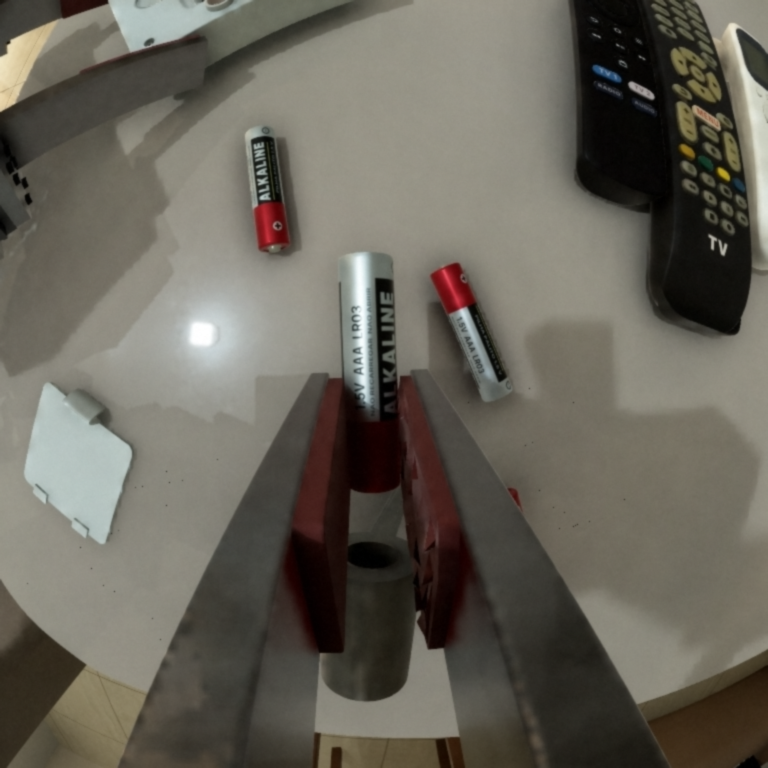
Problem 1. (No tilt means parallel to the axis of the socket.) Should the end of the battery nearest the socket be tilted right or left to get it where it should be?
left

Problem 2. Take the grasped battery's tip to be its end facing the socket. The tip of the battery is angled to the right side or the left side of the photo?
It is angled to the right side.

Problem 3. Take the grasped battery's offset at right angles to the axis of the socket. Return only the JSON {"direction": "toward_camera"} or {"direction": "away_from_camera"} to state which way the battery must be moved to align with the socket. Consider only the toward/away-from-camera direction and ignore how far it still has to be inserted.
{"direction": "toward_camera"}

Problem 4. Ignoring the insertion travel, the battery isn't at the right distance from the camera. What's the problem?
It's too far from the camera.
